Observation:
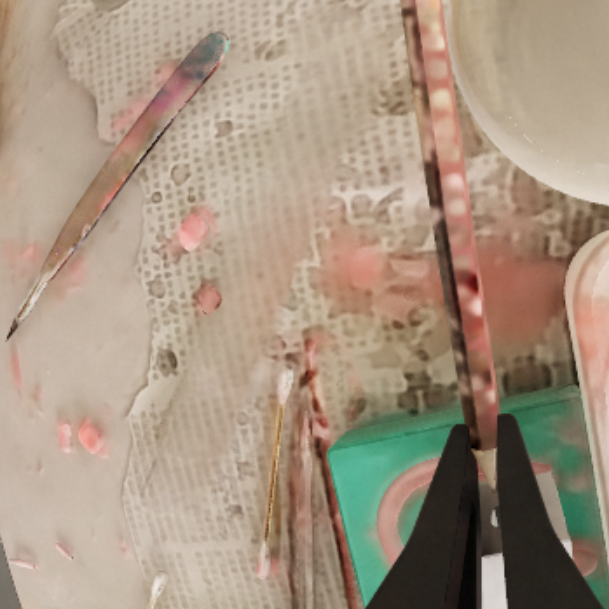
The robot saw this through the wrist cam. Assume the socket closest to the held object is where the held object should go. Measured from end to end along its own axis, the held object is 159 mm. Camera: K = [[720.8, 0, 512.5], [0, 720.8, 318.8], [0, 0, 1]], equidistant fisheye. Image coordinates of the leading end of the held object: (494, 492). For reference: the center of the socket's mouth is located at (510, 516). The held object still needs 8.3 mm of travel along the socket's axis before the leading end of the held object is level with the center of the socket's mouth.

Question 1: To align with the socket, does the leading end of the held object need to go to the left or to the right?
Right
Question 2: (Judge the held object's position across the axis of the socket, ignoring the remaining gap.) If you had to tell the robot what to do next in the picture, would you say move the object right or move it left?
I'd say move it right.
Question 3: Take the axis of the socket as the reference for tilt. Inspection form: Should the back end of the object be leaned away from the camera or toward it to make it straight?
The back end should be leaned 16.1° toward the camera.
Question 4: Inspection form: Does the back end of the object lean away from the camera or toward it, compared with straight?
The back end leans 16.1° away from the camera.
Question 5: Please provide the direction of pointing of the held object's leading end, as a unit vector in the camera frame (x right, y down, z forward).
[0.13, 0.95, 0.30]
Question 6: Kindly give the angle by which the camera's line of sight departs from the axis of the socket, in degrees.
40.9 degrees
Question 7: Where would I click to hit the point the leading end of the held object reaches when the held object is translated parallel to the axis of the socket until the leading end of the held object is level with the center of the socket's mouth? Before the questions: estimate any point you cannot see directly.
(500, 518)
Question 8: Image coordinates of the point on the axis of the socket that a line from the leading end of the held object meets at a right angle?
(505, 490)
